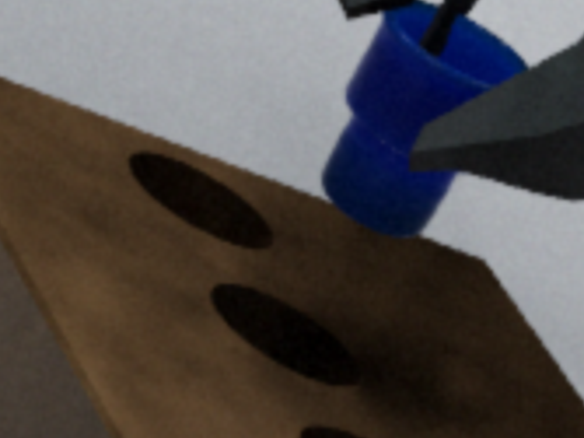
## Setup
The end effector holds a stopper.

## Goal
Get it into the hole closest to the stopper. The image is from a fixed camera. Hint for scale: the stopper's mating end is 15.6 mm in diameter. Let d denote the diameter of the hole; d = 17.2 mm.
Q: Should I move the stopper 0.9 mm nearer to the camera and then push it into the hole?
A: Not yet. Tilt the stopper's upper end 2° to the right and 4° further from the camera, pivoting on its bottom. Then make that move, and slide it straight in.
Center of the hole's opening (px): (286, 334)
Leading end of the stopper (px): (368, 209)
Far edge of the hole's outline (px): (300, 311)
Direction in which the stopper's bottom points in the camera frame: [-0.44, 0.83, 0.35]
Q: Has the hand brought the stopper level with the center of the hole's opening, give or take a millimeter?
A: No
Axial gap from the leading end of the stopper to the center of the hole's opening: 15.2 mm
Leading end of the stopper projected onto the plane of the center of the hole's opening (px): (291, 334)
